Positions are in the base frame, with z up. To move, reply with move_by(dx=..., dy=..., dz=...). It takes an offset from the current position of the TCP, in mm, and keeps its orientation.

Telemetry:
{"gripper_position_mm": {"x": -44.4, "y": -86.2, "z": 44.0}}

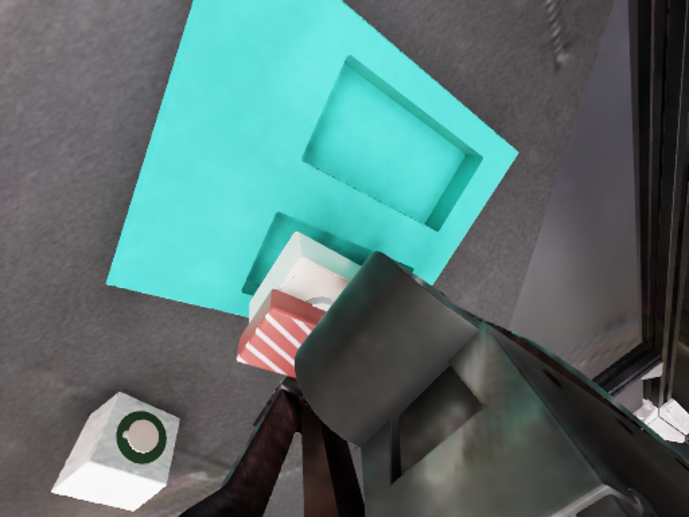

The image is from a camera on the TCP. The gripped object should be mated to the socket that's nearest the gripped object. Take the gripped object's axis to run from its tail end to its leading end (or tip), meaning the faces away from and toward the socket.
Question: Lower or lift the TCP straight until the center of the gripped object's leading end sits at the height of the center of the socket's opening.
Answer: move_by(dx=0.0, dy=0.0, dz=-12.0)
